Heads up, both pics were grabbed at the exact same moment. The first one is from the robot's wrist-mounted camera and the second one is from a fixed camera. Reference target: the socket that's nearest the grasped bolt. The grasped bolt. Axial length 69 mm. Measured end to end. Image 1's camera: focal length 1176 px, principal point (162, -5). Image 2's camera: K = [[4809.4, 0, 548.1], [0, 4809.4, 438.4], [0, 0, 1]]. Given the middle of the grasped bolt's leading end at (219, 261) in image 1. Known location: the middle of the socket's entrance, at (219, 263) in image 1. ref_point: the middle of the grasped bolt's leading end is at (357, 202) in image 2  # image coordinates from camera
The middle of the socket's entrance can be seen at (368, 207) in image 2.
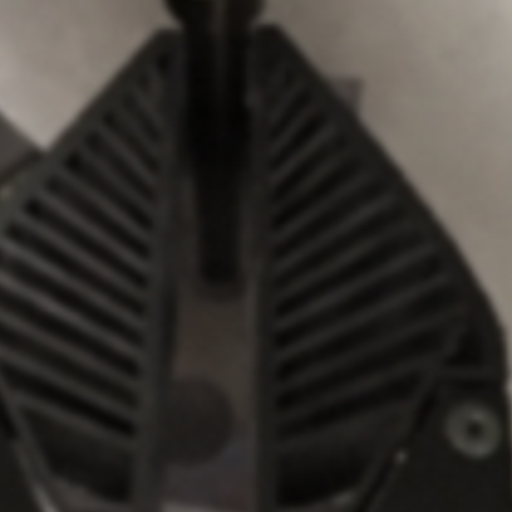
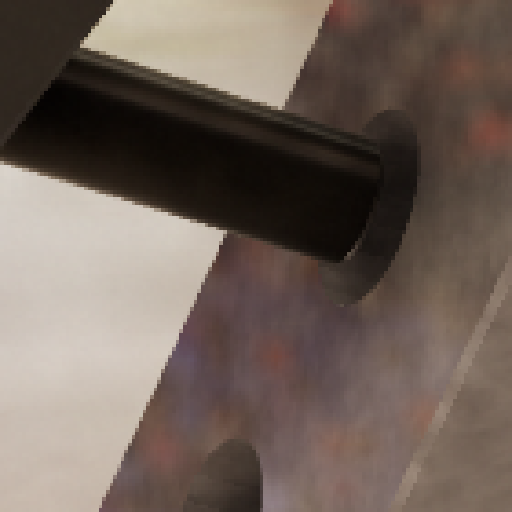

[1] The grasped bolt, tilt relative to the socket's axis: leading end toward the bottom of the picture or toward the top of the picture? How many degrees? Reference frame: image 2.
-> 0°
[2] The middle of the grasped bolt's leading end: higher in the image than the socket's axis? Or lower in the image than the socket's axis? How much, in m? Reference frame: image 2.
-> 0.000 m
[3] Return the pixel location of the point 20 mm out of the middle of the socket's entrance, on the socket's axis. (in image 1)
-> (208, 193)
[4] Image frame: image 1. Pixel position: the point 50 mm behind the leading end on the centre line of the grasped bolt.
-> (217, 56)
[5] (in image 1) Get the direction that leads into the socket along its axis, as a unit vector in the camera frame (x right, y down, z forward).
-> [0.12, 0.66, 0.74]
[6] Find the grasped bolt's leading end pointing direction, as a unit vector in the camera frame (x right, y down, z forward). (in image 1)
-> [0.04, 0.67, 0.74]
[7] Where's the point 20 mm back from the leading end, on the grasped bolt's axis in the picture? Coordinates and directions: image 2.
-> (72, 114)
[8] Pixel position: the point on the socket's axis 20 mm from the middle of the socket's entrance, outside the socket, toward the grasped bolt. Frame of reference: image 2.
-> (90, 122)
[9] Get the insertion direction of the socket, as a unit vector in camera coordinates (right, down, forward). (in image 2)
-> [0.85, 0.24, 0.47]
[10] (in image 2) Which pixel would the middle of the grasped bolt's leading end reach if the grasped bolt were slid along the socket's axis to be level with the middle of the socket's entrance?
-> (367, 206)
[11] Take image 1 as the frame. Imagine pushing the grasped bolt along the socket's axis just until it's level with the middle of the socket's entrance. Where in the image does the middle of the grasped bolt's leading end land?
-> (220, 263)
